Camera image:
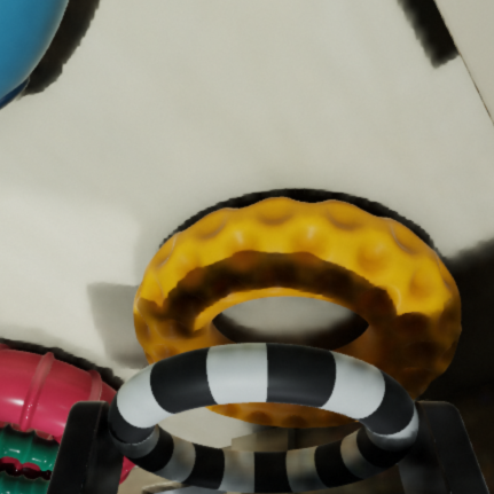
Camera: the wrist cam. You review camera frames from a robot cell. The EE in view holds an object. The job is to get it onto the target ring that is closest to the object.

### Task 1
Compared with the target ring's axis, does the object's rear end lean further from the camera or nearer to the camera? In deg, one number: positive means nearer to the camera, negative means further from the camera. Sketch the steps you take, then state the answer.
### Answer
Leading end at (256, 409)
10 mm back along its center line: (258, 457)
If it were straight, that would be at (254, 455)
The difference has a component of 1.7 px further from the camera
At about 2.13 px/mm, that's 1.7 / 2.13 = 0.8 mm
Its rear end leans asin(0.8 / 10) = 5° that way, so its leading end points nearer to the camera
So: -5

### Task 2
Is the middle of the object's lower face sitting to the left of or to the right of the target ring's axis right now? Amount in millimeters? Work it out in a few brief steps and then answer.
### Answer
Leading end at (256, 409), target ring at (287, 364)
Gap along the axis ≈ 25.3 mm
Pushed straight on, it lands at (262, 315)
Its miss has a component of 26.9 px to the left
Scale that way ≈ 3.96 px/mm
Offset = 26.9 / 3.96 = 6.8 mm
So: 6.8 mm left

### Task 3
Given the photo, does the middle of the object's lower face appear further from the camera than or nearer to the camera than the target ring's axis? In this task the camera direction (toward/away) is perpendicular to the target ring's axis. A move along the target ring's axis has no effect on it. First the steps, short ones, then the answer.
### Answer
Leading end at (256, 409), target ring at (287, 364)
Gap along the axis ≈ 25.3 mm
Pushed straight on, it lands at (262, 315)
Its miss has a component of 48.4 px nearer to the camera
Scale that way ≈ 2.3 px/mm
Offset = 48.4 / 2.3 = 21.0 mm
So: nearer

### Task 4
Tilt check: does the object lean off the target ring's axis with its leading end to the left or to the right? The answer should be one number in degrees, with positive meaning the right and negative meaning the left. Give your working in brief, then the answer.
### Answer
Leading end at (256, 409)
10 mm back along its center line: (258, 457)
If it were straight, that would be at (254, 455)
The difference has a component of 4.0 px to the right
At about 5.13 px/mm, that's 4.0 / 5.13 = 0.8 mm
Its rear end leans asin(0.8 / 10) = 5° that way, so its leading end points to the left
So: -5
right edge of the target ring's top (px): (440, 373)
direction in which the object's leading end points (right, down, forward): [0.04, -0.80, 0.59]
